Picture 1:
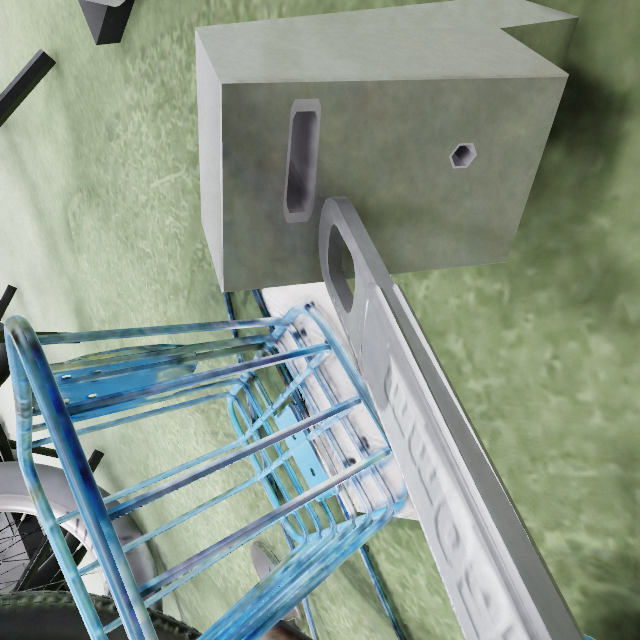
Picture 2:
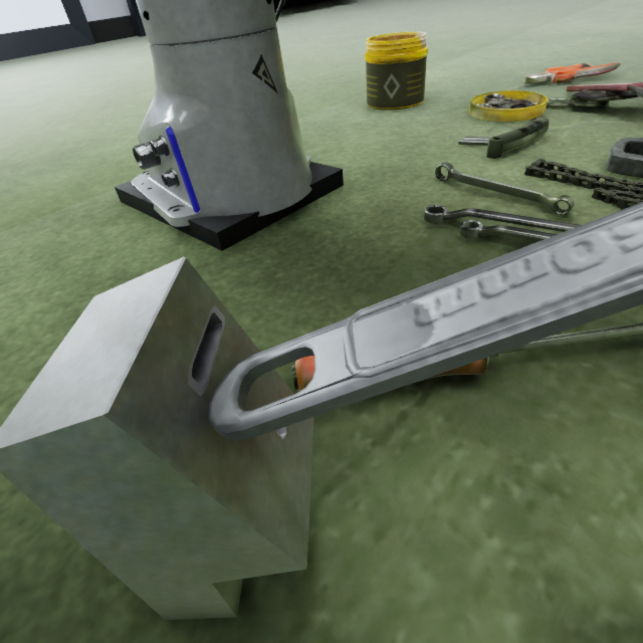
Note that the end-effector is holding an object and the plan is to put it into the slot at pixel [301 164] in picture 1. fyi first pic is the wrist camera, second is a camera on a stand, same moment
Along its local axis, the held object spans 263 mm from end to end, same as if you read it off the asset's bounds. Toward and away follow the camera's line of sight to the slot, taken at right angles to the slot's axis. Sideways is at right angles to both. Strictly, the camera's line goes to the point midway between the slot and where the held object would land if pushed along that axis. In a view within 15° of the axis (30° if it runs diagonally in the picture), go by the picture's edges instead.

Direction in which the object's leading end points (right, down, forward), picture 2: [-0.88, 0.36, 0.31]
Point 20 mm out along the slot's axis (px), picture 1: [326, 209]
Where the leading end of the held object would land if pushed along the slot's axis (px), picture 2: [211, 408]
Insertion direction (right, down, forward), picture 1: [-0.28, -0.64, 0.72]
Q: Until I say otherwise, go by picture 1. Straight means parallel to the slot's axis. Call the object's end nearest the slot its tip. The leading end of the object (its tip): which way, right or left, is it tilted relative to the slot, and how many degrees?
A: Right, 2°
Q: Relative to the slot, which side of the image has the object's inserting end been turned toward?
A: Right
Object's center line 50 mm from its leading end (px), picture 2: [395, 341]
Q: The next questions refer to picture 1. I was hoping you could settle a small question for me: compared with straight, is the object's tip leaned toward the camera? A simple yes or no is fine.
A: No
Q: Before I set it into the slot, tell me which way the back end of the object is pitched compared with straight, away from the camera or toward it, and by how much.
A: Toward the camera by 2°
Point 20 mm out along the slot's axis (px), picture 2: [271, 324]
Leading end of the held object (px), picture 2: [213, 407]
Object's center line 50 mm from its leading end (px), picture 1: [389, 358]
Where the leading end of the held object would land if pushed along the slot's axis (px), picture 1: [325, 221]
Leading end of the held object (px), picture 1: [326, 222]
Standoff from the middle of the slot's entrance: 0.7 mm
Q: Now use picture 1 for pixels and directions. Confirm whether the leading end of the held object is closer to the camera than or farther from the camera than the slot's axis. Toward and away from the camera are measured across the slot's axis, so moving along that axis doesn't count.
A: Farther
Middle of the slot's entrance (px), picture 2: [208, 346]
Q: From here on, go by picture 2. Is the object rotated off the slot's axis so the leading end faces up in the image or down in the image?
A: Down
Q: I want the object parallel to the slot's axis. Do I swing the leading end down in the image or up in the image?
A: Up
